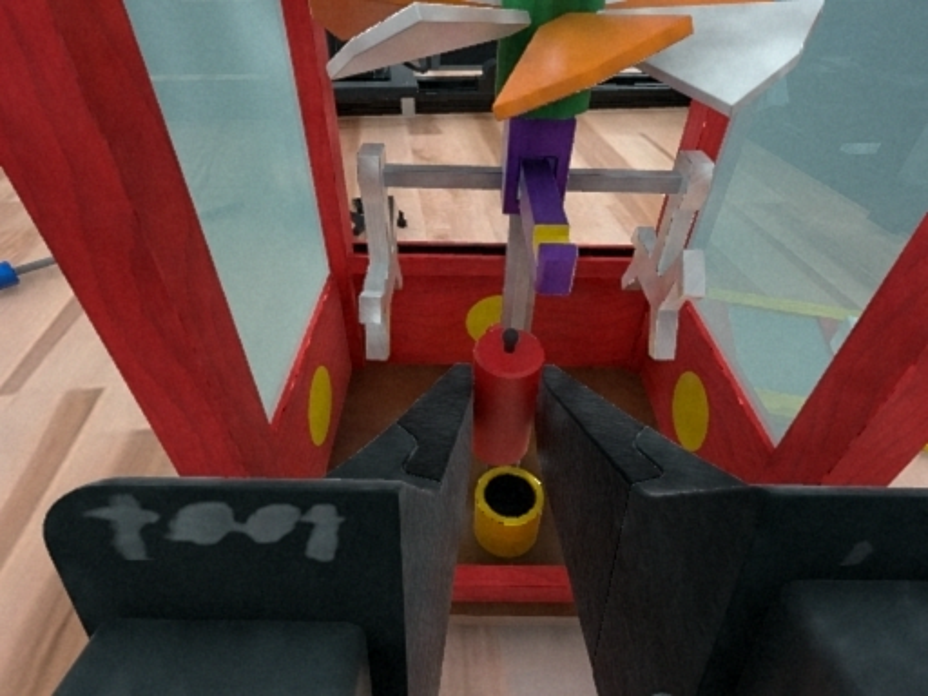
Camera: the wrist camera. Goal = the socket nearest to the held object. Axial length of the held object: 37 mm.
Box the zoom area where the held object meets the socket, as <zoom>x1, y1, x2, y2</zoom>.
<zoom>230, 246, 680, 696</zoom>
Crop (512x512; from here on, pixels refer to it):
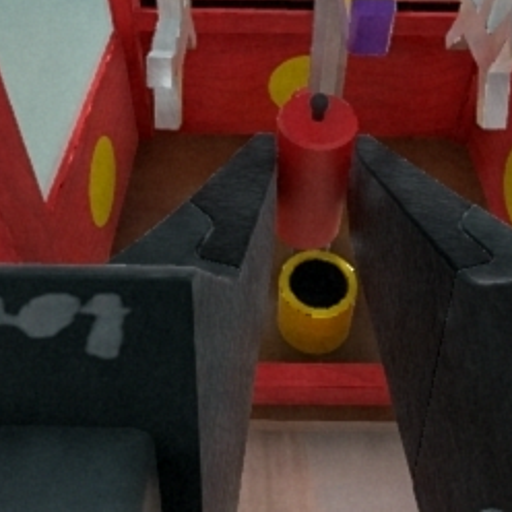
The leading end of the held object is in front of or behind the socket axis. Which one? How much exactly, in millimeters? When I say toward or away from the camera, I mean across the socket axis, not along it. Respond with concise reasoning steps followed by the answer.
Lower end at (305, 223), socket at (318, 281)
Gap along the axis ≈ 32.3 mm
Pushed straight in, it lands at (298, 307)
Its miss has a component of 27.7 px toward the viewer
Scale that way ≈ 3.46 px/mm
Offset = 27.7 / 3.46 = 8.0 mm
So: 8.0 mm in front
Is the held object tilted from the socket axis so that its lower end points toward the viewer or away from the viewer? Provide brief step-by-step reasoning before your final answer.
If it were straight, the held object would be seen about 39° from end-on
It's seen about 35° from end-on
Its top leans 39 - 35 = 4° toward the viewer, so its lower end points away from the viewer
So: Away
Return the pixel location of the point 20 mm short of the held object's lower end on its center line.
(312, 162)
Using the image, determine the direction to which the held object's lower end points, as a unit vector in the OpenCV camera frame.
[-0.02, 0.71, 0.71]
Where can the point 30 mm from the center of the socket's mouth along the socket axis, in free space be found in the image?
(328, 204)
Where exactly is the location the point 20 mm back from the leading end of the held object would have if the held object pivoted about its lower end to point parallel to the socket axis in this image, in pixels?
(312, 155)
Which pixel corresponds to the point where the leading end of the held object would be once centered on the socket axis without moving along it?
(328, 197)
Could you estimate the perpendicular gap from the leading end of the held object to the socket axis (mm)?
9.1
